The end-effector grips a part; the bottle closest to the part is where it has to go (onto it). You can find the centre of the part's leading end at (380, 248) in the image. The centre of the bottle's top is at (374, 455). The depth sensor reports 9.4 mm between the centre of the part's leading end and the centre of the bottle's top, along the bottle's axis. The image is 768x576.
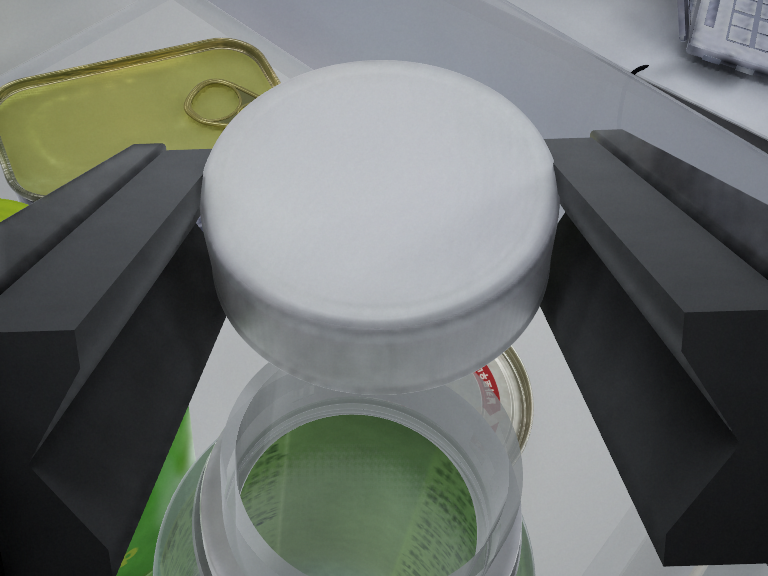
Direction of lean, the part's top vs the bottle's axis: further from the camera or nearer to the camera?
Nearer
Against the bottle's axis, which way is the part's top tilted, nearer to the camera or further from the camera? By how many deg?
Nearer, 3°
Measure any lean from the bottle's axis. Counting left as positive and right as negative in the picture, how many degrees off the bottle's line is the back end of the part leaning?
7°
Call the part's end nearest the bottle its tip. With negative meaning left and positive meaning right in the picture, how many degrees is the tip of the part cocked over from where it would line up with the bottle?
7°
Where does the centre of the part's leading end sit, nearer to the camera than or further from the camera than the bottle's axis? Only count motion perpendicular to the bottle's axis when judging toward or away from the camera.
Further
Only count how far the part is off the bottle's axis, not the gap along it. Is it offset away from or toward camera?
Away
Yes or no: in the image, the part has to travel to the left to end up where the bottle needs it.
No
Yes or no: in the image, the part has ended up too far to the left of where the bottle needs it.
Yes
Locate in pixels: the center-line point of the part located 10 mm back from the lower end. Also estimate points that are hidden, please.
(379, 193)
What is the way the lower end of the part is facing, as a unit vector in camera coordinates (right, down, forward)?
[0.01, 0.58, 0.81]
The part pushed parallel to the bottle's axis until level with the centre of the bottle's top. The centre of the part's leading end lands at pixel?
(372, 293)
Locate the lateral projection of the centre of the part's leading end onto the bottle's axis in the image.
(383, 415)
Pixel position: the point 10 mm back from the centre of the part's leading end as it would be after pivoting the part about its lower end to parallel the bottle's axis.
(391, 192)
